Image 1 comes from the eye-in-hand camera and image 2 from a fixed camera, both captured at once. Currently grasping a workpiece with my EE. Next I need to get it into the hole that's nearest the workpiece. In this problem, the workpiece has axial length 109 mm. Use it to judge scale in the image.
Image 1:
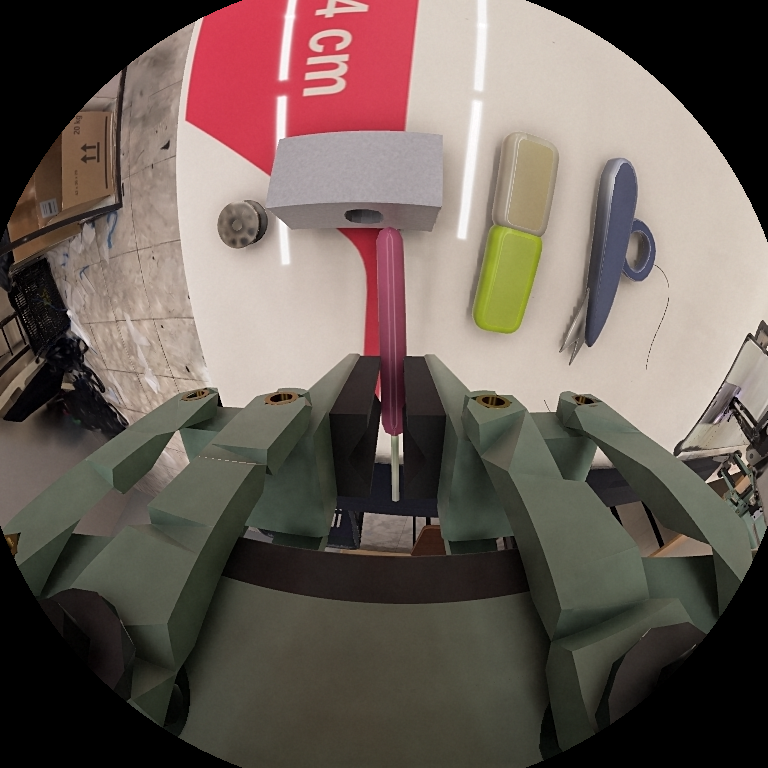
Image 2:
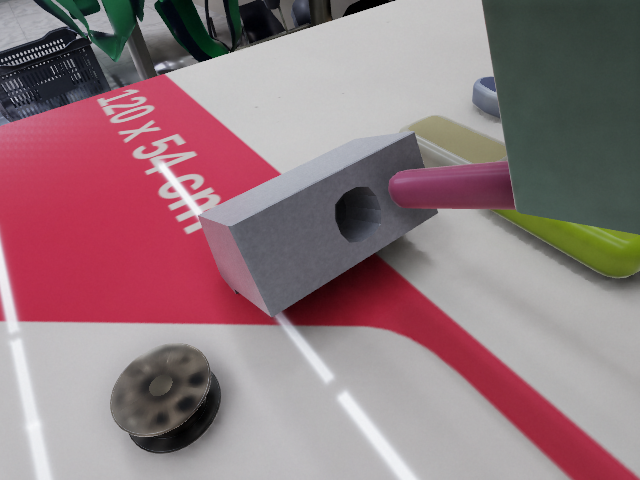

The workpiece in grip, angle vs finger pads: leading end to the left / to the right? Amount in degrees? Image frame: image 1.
2 degrees left
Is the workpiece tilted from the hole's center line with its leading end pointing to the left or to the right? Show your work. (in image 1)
Leading end at (389, 227)
50 mm back along its center line: (393, 359)
If it were straight, that would be at (380, 358)
The difference has a component of 12.1 px to the right
At about 2.71 px/mm, that's 12.1 / 2.71 = 4.5 mm
Its back end leans asin(4.5 / 50) = 5° that way, so its leading end points to the left
Answer: Left
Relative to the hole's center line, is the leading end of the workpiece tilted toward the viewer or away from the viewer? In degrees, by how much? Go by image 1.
2 degrees away
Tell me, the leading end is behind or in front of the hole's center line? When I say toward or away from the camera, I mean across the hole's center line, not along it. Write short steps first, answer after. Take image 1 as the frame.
Image 1: leading end at (389, 227), hole at (364, 216)
Image 2: leading end at (394, 189), hole at (358, 214)
Let g be the gap along the axis, d the offset away from image 1's camera, and s the offset to the right in image 1
s ≈ 10.0 mm
In image 1 it looks 3.5 mm out along the axis: 0.93 g + 0.38 d - 0.02 s = 3.5
In image 2 it looks -8.5 mm across the axis (down is positive): 0.89 d - 0.46 s = -8.5
Solving: g = 5.8 mm, d = -4.4 mm
Answer: In front
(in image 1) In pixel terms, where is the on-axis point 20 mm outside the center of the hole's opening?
(360, 264)
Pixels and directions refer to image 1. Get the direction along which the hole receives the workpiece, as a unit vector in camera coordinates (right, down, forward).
[0.06, -0.98, -0.20]
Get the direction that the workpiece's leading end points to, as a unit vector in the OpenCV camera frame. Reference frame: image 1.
[-0.03, -0.98, -0.17]
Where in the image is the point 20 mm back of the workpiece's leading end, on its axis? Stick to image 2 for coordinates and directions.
(450, 187)
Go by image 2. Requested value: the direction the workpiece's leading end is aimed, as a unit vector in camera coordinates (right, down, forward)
[-0.54, -0.07, 0.84]
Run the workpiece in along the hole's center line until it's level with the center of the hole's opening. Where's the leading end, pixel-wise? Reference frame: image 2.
(382, 189)
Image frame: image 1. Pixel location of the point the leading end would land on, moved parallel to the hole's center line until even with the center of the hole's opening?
(390, 214)
